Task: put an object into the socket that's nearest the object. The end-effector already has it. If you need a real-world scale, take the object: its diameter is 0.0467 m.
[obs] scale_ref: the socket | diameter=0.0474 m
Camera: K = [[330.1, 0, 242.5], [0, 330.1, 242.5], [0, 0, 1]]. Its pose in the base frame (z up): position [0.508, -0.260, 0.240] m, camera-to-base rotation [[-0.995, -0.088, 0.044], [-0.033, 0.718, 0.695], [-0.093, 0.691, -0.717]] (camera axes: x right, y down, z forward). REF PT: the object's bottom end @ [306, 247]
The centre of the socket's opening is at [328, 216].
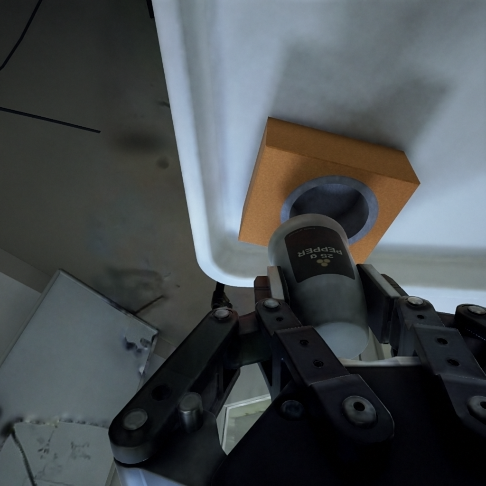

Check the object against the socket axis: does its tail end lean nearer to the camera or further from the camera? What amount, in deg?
9° nearer
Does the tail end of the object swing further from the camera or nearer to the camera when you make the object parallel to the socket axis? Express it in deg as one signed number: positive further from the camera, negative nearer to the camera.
+9
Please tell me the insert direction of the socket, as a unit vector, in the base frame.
[0.00, 0.00, -1.00]
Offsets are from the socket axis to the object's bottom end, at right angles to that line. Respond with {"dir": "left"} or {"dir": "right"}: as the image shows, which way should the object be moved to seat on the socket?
{"dir": "right"}
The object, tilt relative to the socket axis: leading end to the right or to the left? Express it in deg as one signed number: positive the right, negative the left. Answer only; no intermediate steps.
-8
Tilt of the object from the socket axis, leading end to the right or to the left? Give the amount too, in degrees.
8° left
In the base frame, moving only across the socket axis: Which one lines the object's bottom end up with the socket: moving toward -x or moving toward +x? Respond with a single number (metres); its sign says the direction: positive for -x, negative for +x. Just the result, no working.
+0.012
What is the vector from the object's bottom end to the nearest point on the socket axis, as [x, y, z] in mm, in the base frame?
[-12.4, -9.0, 0.0]
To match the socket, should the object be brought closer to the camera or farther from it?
Closer
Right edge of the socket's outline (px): [369, 211]
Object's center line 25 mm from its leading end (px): [314, 274]
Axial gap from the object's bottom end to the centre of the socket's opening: 0.020 m
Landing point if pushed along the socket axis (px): [305, 225]
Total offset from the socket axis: 0.015 m
